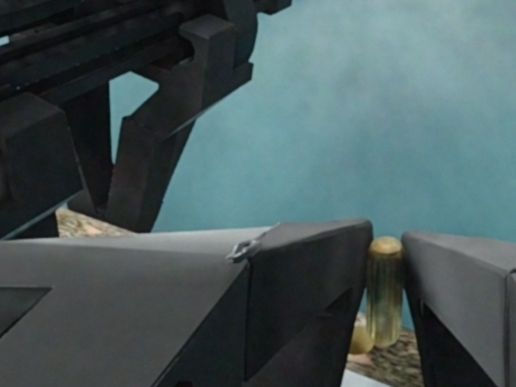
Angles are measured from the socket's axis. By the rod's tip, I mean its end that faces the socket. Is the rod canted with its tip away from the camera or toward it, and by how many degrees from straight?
Tip toward the camera, 7°

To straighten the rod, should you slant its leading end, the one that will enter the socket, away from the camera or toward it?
away

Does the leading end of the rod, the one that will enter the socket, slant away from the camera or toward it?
toward

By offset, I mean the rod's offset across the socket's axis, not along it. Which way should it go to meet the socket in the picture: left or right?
Left

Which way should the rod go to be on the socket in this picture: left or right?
left
